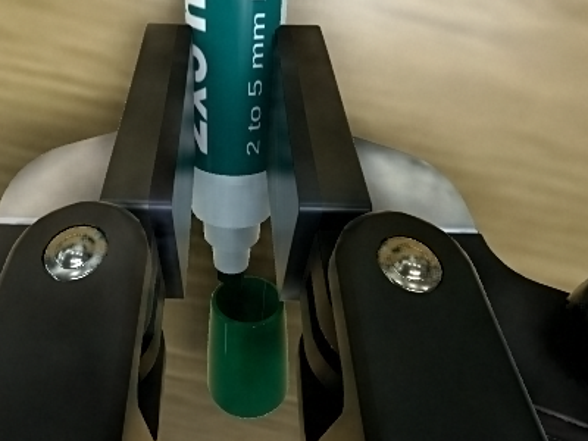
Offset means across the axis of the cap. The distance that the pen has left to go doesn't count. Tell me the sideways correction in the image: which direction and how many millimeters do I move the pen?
Right, 2.6 mm
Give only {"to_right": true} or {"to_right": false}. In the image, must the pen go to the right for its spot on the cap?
{"to_right": true}
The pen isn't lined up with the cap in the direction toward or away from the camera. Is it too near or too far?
Too far
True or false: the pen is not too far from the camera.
False
